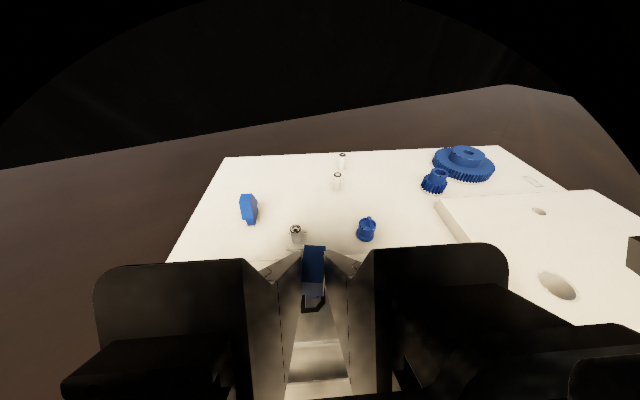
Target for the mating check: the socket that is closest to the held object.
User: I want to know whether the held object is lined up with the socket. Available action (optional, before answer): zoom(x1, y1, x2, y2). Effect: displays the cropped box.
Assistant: zoom(260, 250, 360, 350)
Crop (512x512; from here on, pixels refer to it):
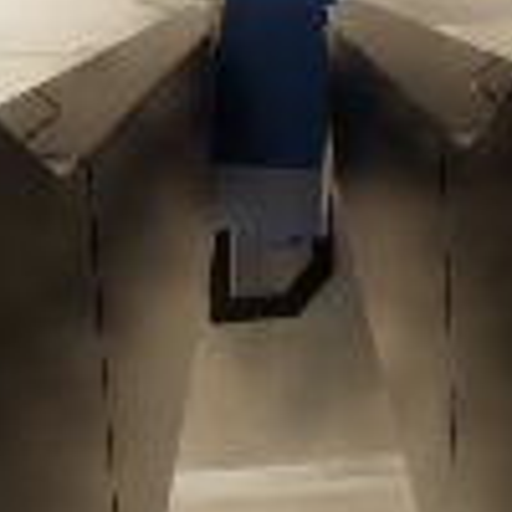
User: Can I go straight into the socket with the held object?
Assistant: Not yet. Shift the held object 2 mm left and 2 mm to the near side. Then guide it straight in.
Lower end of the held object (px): (282, 176)
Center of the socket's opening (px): (269, 212)
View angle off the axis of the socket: 20.2°
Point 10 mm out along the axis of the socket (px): (266, 179)
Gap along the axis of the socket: 6 mm
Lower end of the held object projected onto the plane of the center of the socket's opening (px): (283, 197)
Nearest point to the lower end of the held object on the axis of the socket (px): (267, 192)
